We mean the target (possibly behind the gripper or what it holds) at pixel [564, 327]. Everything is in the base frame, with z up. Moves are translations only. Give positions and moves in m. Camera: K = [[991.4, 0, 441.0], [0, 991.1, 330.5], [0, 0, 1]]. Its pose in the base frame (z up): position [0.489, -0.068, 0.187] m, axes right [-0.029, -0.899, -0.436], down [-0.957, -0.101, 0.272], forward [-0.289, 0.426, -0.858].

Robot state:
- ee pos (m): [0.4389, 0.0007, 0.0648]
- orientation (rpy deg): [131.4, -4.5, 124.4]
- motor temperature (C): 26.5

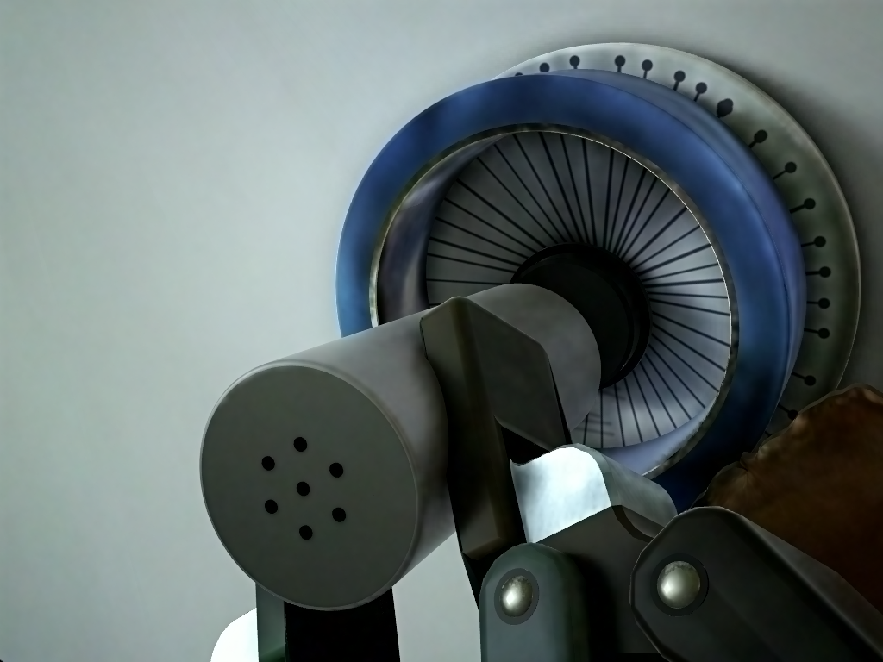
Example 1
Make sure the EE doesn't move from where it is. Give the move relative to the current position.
[0.0000, 0.0000, 0.0000]
